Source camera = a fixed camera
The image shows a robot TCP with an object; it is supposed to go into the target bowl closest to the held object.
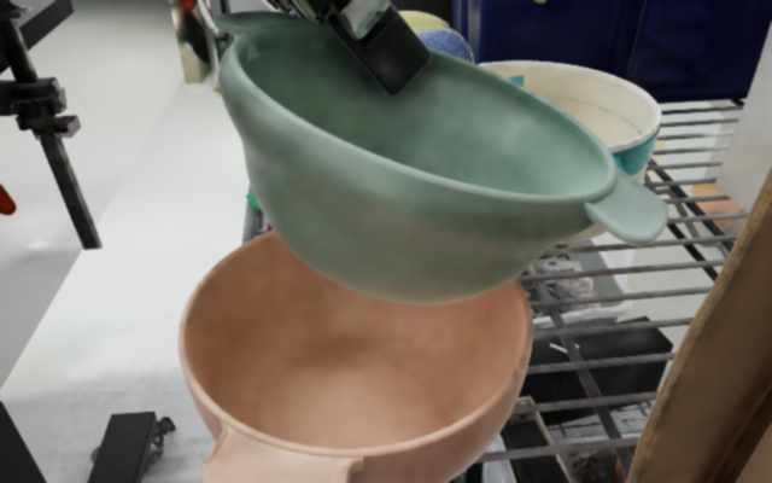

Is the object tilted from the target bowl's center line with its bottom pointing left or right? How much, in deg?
17° left
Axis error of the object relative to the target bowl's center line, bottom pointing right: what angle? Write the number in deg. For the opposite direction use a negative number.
-17
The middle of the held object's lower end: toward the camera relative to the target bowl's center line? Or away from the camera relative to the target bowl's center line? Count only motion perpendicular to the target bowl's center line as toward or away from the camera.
Away
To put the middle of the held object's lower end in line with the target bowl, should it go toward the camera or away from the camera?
Toward
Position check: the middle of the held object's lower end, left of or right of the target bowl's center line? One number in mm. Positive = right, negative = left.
9.3
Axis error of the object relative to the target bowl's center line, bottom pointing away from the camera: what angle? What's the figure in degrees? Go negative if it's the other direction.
-3
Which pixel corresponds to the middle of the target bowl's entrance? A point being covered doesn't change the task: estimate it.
[357, 307]
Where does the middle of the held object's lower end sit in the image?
[382, 234]
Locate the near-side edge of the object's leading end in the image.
[389, 305]
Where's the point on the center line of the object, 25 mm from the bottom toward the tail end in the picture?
[404, 170]
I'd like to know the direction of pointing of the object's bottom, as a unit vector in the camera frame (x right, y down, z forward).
[-0.29, 0.82, 0.50]
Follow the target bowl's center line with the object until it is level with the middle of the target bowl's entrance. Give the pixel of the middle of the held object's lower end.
[383, 279]
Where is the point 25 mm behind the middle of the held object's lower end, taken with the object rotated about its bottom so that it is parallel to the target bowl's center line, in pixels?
[381, 169]
